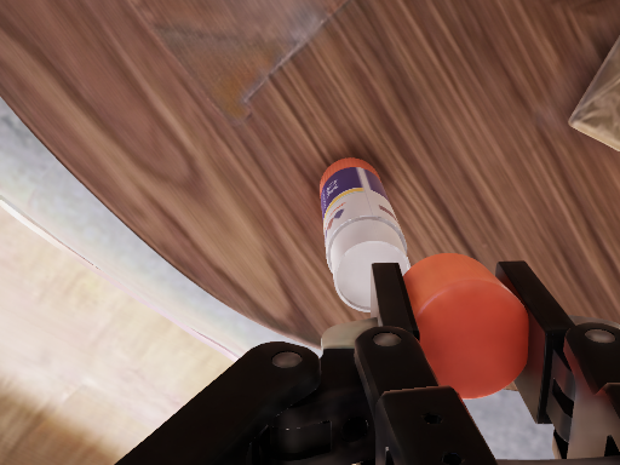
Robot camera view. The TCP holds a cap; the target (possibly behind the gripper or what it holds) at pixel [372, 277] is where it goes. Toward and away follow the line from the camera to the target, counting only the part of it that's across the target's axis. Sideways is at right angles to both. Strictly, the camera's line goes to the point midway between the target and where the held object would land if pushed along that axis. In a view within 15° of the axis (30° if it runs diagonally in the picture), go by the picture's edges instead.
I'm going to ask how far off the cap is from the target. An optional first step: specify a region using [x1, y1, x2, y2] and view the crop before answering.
[250, 100, 560, 410]
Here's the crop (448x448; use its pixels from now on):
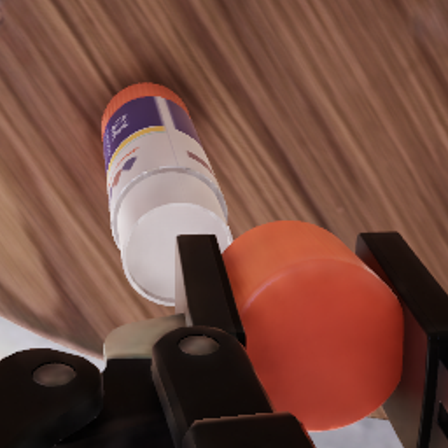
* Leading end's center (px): [284, 296]
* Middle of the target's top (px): [178, 255]
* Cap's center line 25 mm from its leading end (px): [320, 348]
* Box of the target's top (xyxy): [121, 202, 235, 306]
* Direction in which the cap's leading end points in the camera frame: [-0.01, -0.19, 0.98]
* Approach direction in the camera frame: [-0.02, -0.34, 0.94]
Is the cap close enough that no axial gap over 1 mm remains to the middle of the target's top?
No
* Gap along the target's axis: 37.8 mm
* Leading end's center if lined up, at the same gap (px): [200, 343]
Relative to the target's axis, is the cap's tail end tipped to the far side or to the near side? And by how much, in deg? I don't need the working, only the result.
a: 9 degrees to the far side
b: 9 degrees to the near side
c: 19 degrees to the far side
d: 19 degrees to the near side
b
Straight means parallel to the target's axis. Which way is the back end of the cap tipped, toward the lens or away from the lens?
Toward the lens
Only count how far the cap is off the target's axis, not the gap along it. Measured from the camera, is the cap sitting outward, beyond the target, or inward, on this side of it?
Inward
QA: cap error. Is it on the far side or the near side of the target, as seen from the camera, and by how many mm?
Near side, 3.6 mm
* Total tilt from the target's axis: 9 degrees
